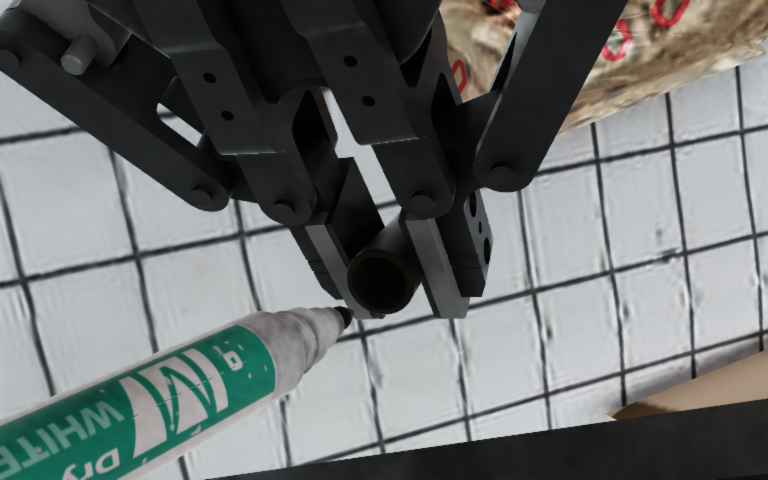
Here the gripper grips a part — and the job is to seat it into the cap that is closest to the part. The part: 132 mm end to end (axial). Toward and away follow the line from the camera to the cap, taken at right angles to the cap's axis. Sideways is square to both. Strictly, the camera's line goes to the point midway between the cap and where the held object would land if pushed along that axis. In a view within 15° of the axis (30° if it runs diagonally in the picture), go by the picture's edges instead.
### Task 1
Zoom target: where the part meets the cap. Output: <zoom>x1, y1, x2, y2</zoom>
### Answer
<zoom>230, 170, 490, 430</zoom>
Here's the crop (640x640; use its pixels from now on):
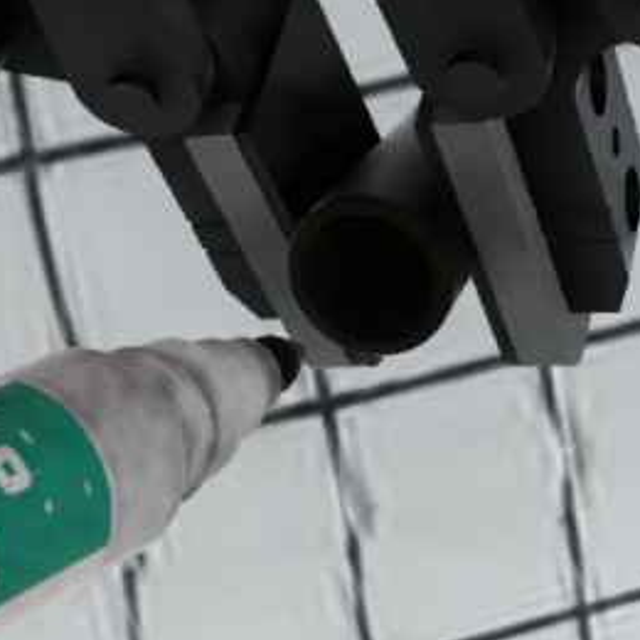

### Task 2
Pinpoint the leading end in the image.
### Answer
[299, 350]

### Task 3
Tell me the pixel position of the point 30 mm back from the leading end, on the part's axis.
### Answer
[80, 459]

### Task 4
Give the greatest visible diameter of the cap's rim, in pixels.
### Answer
141 px

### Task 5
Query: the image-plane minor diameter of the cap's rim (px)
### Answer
120 px

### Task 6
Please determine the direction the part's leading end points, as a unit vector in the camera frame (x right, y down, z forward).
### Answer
[0.49, -0.19, 0.85]

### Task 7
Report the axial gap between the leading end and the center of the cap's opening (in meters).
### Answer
0.0194 m

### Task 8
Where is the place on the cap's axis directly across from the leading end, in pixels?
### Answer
[293, 374]

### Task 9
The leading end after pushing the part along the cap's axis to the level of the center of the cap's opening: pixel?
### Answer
[373, 256]

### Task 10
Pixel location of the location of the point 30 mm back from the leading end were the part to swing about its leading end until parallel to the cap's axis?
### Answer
[153, 534]

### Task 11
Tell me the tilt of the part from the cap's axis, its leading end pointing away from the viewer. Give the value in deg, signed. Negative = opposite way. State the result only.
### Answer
+1

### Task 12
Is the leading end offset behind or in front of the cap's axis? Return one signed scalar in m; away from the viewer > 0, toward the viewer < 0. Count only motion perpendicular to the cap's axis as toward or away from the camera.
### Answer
-0.0023

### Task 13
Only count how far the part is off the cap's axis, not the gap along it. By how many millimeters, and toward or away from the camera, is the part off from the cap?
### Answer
2.3 mm toward the camera.

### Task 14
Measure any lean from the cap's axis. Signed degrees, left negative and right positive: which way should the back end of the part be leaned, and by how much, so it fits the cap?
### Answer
+14°

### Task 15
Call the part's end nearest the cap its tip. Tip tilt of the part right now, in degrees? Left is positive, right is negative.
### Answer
-14°

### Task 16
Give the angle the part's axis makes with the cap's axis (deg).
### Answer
14°
